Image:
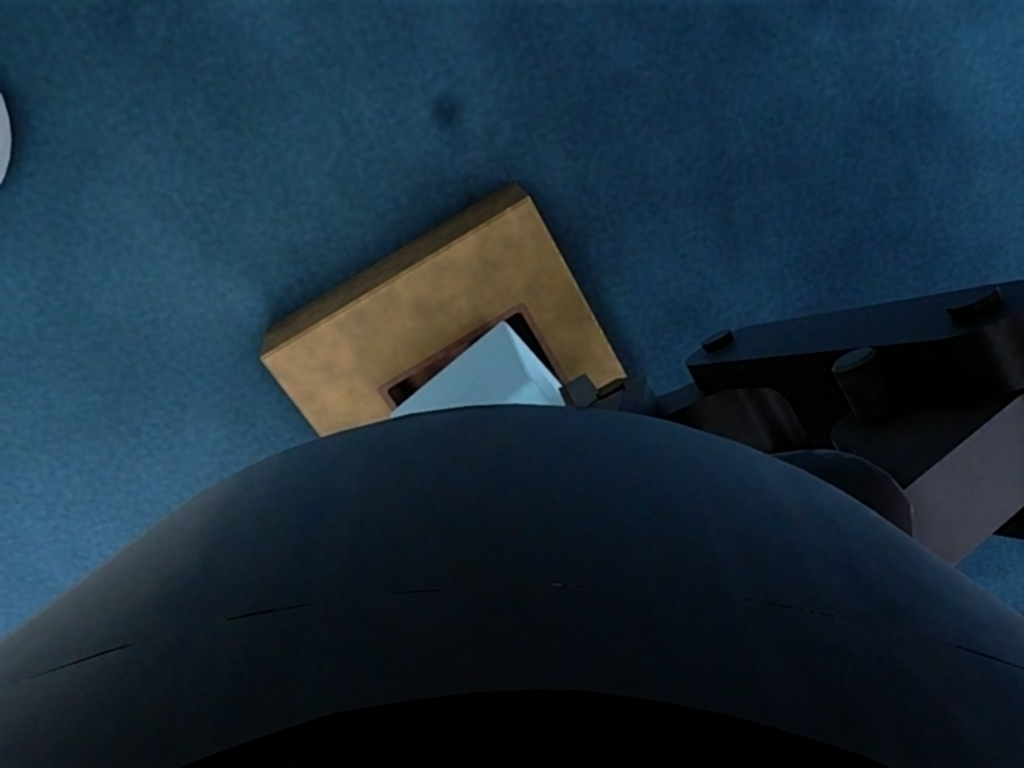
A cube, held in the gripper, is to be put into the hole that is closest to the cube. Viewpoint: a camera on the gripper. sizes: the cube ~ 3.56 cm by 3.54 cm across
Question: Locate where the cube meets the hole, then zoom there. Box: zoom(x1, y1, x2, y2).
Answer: zoom(340, 270, 720, 650)
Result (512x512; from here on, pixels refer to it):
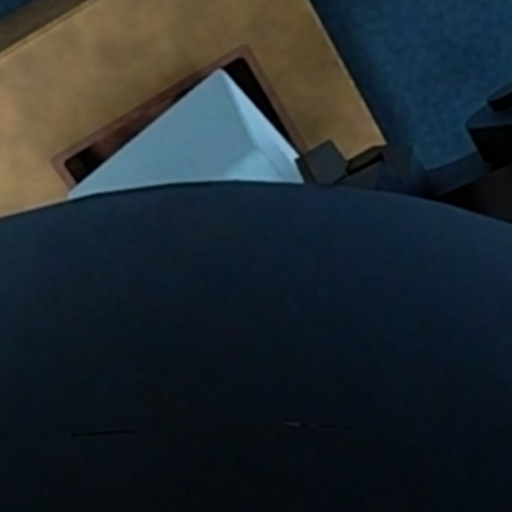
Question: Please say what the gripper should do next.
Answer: Roll the cube 10 degrees clockwise, as seen from its rear end. Then guide it straight in.
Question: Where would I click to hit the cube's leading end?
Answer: (205, 196)
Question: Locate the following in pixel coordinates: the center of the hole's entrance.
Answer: (202, 187)
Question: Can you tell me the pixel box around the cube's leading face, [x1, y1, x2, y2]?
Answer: [66, 65, 338, 316]
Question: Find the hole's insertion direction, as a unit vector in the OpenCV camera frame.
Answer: [-0.18, -0.39, 0.90]
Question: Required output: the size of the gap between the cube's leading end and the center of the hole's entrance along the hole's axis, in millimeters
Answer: 3.8
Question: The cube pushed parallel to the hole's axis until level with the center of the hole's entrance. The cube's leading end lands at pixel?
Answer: (202, 187)
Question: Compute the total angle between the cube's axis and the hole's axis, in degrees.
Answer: 1
